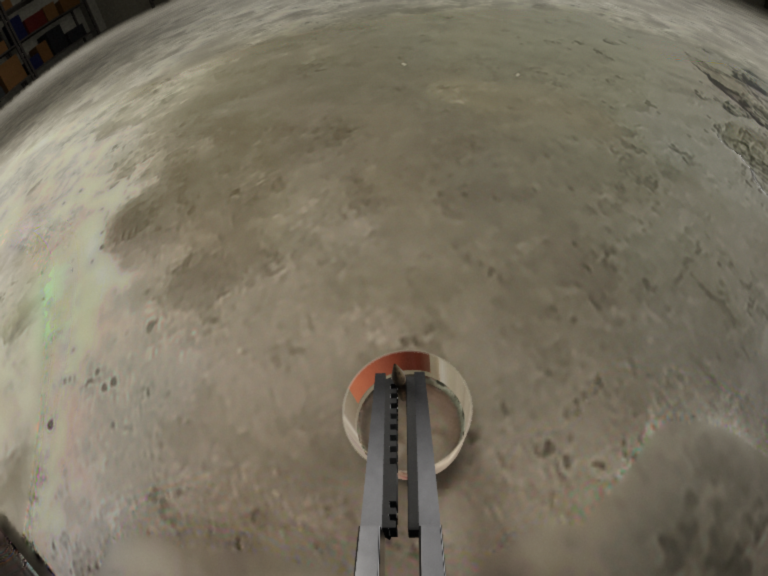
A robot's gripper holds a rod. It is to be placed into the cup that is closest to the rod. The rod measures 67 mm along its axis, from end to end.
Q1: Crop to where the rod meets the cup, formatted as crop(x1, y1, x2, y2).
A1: crop(280, 250, 540, 510)
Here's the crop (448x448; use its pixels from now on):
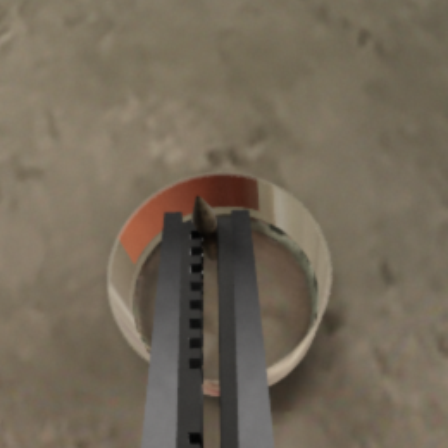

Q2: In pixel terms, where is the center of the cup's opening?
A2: (217, 272)

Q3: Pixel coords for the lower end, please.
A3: (214, 252)

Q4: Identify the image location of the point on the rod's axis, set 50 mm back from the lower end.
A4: (204, 217)

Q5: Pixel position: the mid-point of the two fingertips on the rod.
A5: (207, 232)

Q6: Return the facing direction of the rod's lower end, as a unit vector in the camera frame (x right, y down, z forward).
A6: [0.09, 0.41, 0.91]

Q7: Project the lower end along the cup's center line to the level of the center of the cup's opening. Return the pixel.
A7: (215, 254)

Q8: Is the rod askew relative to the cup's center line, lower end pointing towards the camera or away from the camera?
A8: Away

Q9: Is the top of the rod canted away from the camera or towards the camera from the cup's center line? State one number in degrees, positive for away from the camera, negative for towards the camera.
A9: -12

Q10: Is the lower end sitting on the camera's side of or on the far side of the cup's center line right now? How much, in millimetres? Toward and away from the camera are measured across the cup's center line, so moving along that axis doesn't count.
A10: Far side, 4.9 mm

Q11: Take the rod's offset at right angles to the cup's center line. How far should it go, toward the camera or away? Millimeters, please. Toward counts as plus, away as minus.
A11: +4.9 mm

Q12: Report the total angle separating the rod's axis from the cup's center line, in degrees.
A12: 12°
